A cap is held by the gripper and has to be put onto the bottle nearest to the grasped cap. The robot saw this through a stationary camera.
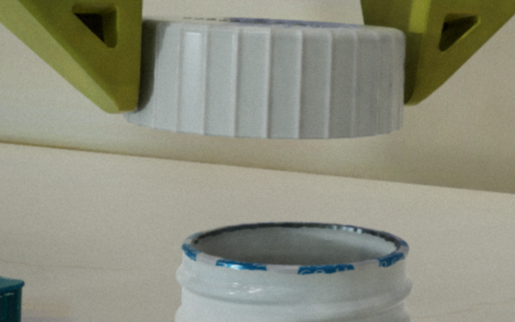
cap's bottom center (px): [265, 122]
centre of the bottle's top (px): [297, 241]
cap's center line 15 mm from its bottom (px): [269, 24]
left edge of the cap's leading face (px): [124, 117]
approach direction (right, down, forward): [-0.04, 0.99, 0.09]

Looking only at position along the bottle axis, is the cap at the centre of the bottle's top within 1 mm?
no
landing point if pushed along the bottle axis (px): [262, 244]
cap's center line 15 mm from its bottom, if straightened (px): [267, 24]

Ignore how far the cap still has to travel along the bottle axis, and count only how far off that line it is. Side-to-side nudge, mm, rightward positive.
5.3 mm

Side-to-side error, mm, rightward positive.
-5.3 mm

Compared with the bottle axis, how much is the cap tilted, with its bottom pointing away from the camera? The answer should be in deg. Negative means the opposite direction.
1

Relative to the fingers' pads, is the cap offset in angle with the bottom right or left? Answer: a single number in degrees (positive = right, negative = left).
-1

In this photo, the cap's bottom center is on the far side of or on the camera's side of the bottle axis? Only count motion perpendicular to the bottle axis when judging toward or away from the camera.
camera's side

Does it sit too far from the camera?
No.
